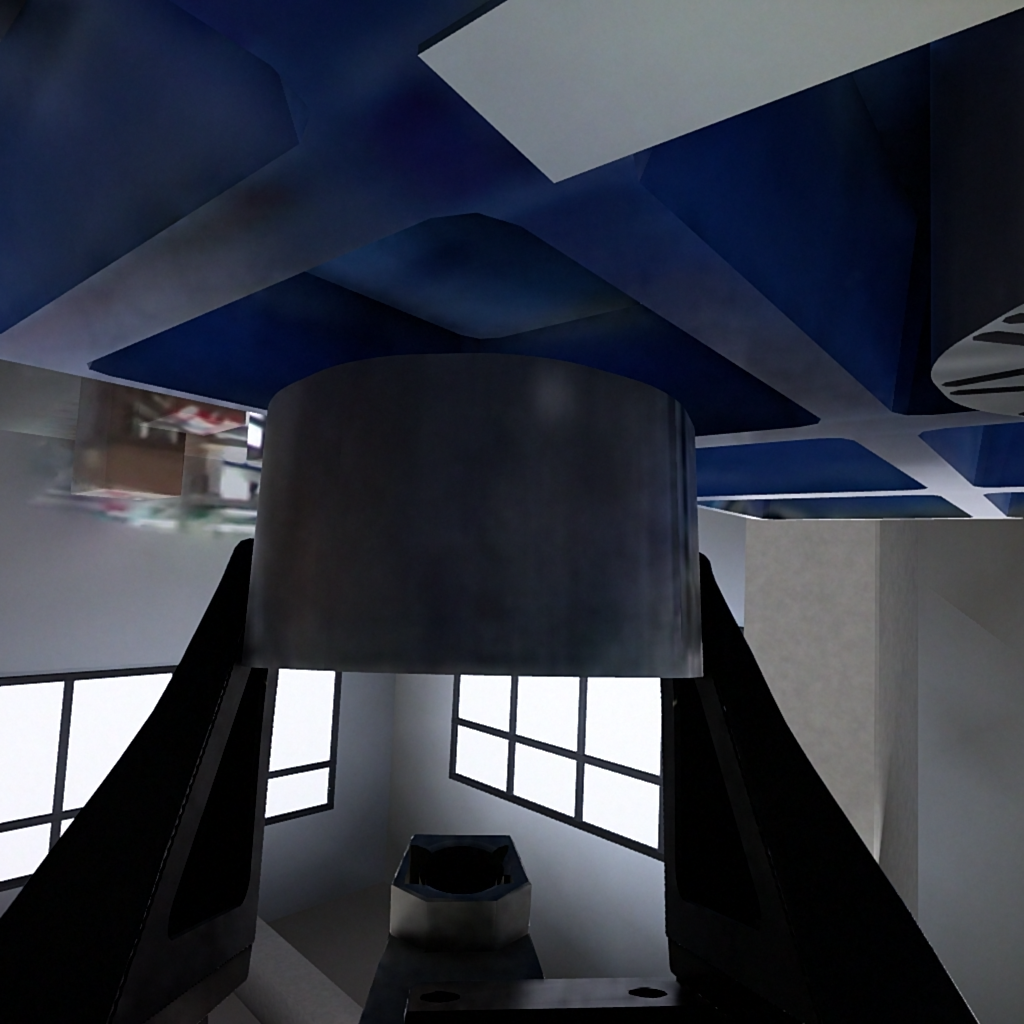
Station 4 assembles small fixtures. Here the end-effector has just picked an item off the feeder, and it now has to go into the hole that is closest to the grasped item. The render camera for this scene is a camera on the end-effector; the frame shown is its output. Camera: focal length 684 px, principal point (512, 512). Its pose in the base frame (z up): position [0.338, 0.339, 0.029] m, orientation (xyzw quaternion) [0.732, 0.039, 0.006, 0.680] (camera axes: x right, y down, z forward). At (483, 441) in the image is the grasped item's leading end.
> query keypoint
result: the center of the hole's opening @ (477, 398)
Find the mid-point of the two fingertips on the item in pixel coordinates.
(478, 554)

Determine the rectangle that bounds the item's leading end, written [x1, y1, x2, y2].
[268, 353, 692, 490]

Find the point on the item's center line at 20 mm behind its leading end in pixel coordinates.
(479, 550)

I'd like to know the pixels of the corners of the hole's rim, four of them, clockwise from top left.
(72, 367), (478, 196), (831, 424), (477, 456)

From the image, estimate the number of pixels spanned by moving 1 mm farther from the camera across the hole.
1.2

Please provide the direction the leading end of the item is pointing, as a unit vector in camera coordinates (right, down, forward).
[0.02, -0.98, 0.21]

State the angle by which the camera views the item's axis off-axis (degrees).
72

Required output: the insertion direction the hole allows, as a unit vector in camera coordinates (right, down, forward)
[0.04, -1.00, 0.08]

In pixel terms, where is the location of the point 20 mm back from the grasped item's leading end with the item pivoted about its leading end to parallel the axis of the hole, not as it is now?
(478, 551)

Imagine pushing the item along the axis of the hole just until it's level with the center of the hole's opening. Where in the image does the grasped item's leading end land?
(486, 388)

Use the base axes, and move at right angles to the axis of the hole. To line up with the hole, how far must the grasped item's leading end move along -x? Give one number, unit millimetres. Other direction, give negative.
1.4

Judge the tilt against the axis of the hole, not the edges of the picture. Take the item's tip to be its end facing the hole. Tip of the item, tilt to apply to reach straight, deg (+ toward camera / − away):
8°

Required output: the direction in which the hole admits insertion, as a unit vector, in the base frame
[0.00, 0.00, -1.00]

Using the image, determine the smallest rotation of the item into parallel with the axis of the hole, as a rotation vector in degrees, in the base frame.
[8, -1, 0]

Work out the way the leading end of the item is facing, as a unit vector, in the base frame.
[-0.01, -0.13, -0.99]

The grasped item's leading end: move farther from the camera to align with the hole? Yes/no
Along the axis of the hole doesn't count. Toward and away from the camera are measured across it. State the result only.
Yes

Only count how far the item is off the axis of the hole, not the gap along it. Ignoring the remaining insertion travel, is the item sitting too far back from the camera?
No.

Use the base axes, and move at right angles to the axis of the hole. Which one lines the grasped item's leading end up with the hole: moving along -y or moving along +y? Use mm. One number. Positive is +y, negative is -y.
-8.1

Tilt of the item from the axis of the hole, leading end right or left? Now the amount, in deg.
1° left

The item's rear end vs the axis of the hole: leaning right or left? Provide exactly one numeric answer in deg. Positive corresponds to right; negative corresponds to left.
1

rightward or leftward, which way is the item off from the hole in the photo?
rightward

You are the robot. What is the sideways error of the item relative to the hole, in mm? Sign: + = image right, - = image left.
+1.5 mm
